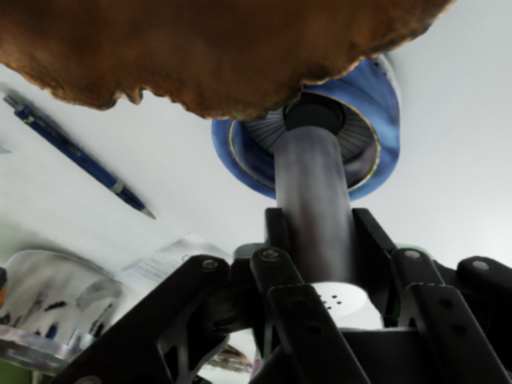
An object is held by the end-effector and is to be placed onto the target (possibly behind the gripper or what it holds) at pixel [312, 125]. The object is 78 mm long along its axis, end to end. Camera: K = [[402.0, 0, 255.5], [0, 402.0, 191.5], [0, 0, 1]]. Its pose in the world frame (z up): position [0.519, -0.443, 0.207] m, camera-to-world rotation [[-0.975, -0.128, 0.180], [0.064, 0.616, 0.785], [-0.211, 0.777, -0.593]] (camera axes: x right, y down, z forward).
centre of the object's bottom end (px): [306, 151]
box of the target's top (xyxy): [284, 102, 341, 145]
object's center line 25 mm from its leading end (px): [311, 190]
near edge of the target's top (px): [316, 103]
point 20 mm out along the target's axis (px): [306, 153]
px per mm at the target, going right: 1.9
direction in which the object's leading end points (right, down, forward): [0.00, -0.76, 0.64]
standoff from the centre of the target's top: 20.2 mm
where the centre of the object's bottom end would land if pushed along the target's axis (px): [311, 123]
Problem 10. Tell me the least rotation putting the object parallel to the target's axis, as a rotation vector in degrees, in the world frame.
[-2, 12, 0]
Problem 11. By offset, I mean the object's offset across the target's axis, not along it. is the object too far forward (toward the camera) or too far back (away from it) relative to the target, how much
too far forward, 1.5 mm
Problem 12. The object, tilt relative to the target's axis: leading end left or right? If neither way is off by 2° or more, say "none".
left
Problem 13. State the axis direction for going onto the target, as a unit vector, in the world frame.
[0.00, 0.00, -1.00]
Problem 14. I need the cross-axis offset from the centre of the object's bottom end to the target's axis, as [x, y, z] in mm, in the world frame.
[-0.3, 1.5, 0.0]
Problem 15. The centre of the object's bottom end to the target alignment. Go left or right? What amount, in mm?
0.4 mm right
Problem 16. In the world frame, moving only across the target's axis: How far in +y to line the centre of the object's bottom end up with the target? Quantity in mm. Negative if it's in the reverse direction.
1.5
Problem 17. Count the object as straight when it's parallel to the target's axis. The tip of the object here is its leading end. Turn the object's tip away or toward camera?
toward
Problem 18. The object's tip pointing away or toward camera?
away
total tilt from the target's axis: 12.6°
